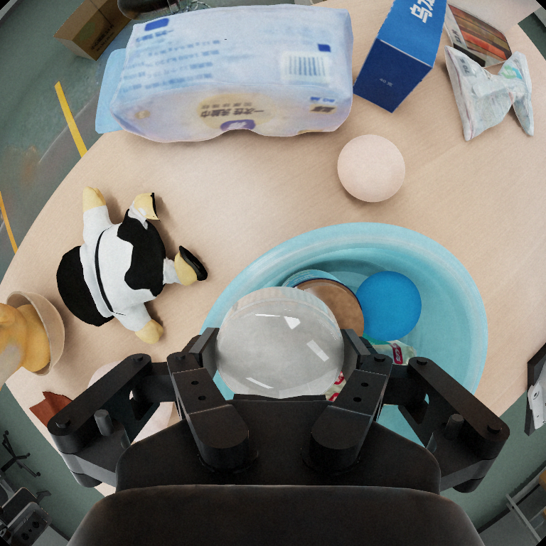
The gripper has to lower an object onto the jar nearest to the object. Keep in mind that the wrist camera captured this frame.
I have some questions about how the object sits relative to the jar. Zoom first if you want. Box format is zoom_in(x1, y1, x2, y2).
zoom_in(120, 226, 440, 546)
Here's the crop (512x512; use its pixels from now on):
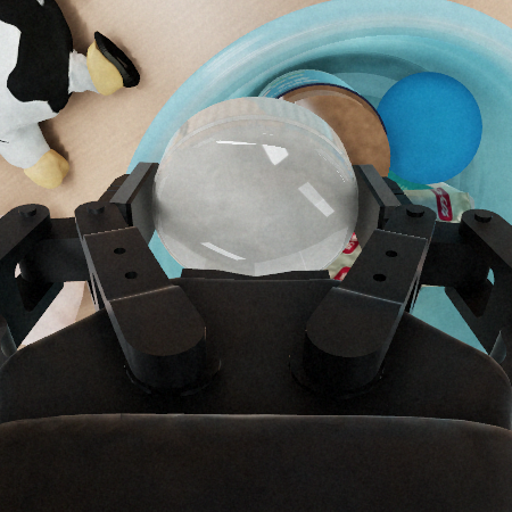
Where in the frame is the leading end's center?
(255, 184)
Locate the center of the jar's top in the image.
(322, 165)
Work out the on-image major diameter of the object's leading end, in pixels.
189 px
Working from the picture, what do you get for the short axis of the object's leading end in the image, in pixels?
157 px
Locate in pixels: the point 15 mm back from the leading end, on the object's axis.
(255, 209)
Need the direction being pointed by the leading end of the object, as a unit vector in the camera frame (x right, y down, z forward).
[0.02, -0.33, 0.94]
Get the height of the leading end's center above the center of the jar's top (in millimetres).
28 mm
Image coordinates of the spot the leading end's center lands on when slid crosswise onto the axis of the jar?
(333, 191)
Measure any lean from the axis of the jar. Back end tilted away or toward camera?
away
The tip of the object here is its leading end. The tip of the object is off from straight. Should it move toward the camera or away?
away
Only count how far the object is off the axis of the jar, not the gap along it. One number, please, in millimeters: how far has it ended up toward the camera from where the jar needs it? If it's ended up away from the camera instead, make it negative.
+9 mm
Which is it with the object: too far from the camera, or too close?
Too close to the camera, 9 mm.
